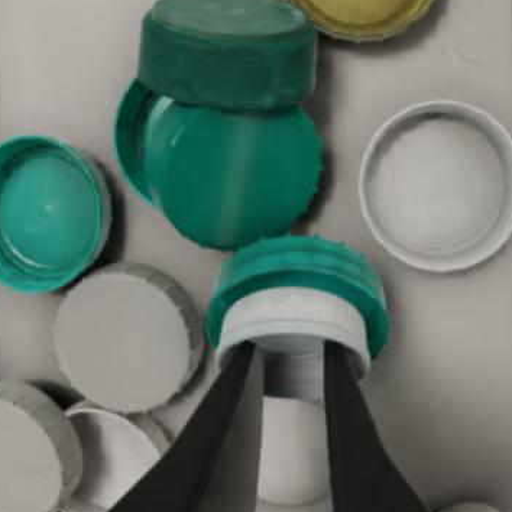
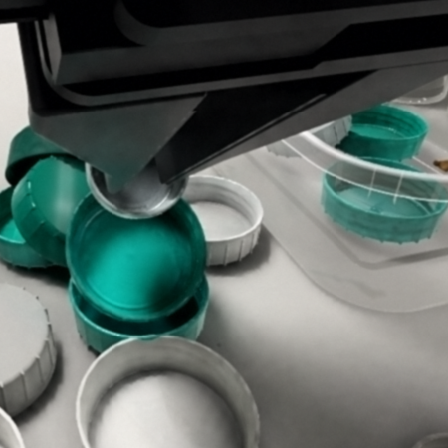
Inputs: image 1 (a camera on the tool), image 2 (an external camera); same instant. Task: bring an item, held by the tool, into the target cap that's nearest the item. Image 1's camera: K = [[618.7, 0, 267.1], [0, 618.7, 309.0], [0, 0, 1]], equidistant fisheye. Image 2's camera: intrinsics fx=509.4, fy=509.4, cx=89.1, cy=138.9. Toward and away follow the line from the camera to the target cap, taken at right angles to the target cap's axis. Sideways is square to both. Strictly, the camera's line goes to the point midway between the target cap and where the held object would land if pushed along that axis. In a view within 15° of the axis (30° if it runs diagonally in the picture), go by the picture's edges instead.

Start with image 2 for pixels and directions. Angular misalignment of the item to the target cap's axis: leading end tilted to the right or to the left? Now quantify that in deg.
left, 5°

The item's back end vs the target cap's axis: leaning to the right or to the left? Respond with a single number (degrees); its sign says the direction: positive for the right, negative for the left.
+5

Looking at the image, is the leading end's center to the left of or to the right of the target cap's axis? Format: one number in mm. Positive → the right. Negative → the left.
-9.9

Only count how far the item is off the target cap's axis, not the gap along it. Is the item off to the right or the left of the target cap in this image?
The left

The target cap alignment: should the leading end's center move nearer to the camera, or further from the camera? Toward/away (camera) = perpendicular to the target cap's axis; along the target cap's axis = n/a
nearer

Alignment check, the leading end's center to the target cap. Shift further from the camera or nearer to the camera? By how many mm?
nearer, 14.5 mm

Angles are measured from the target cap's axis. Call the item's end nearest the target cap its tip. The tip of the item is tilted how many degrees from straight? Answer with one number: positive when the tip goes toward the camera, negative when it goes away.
-7°

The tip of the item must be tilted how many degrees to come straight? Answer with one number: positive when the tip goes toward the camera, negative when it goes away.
+7°
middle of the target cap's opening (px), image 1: [296, 333]
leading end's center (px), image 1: [294, 321]
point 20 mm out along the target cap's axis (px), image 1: [292, 412]
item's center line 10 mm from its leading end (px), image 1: [292, 369]
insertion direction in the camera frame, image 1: [0.07, -0.77, 0.64]
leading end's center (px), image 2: [131, 172]
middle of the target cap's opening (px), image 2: [136, 244]
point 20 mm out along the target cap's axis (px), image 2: [149, 223]
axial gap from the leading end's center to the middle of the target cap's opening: 10.7 mm
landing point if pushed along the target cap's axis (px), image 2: [126, 186]
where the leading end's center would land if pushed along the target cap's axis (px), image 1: [296, 279]

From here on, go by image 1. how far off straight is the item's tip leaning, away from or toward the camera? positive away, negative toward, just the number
-9°

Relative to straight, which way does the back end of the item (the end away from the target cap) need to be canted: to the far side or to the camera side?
Camera side
